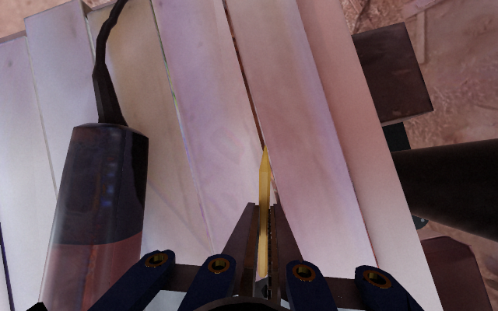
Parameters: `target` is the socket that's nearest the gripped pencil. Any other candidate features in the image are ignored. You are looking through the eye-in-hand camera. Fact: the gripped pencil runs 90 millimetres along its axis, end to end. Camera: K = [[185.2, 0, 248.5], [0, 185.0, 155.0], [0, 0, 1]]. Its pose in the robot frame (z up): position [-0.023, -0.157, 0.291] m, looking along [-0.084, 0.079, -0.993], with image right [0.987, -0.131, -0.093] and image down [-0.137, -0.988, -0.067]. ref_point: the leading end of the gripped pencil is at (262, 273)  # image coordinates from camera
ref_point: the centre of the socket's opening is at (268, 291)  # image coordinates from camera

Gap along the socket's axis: 11 mm
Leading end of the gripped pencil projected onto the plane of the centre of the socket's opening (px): (262, 284)

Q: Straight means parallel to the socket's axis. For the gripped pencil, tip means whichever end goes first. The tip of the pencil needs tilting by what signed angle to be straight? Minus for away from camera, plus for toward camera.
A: -4°

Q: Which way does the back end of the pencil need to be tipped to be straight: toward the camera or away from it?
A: The back end needs to be tipped toward the camera.

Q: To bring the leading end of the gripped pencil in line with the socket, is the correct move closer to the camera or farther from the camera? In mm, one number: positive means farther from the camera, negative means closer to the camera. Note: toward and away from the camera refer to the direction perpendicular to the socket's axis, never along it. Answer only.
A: -4

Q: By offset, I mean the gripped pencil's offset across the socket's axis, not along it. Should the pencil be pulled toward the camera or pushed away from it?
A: pulled

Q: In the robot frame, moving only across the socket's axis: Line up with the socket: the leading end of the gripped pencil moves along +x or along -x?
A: +x

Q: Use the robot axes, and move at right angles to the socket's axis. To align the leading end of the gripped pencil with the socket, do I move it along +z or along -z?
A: +z

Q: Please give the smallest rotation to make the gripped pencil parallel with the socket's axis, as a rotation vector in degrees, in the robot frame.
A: [4, -1, 0]

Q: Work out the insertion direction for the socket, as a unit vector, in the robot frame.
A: [-0.15, -0.88, -0.45]

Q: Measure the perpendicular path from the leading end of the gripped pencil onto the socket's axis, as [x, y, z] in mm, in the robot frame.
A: [3.9, -2.5, 3.6]
